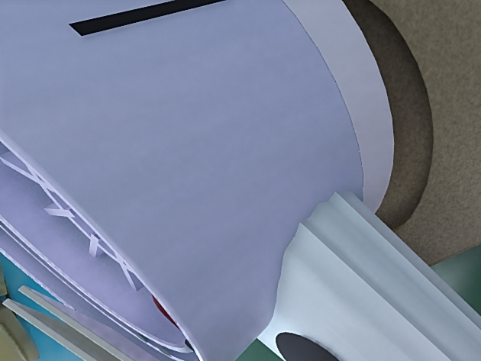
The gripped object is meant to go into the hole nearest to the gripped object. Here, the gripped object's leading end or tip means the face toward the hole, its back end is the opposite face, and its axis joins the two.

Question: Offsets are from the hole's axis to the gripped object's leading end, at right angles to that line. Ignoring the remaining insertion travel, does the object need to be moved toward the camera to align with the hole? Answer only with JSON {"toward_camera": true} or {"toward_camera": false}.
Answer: {"toward_camera": false}
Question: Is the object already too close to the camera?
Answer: Yes
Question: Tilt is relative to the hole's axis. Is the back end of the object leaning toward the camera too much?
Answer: No
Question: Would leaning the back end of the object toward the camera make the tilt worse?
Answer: No
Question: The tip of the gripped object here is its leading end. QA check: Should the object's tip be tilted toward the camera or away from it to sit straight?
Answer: The tip should be tilted 12° away from the camera.
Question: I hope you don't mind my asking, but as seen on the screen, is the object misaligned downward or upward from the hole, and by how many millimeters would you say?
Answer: Upward, 7.1 mm
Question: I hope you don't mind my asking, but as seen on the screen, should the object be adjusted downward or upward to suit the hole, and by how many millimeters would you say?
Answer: Downward, 7.1 mm
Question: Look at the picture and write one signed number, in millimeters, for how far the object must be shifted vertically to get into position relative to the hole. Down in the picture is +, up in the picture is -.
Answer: +7.1 mm
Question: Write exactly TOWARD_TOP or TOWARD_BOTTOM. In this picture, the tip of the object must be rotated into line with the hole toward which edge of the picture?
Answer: TOWARD_BOTTOM
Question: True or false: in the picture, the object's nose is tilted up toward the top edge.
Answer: True
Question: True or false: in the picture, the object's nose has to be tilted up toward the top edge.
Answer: False
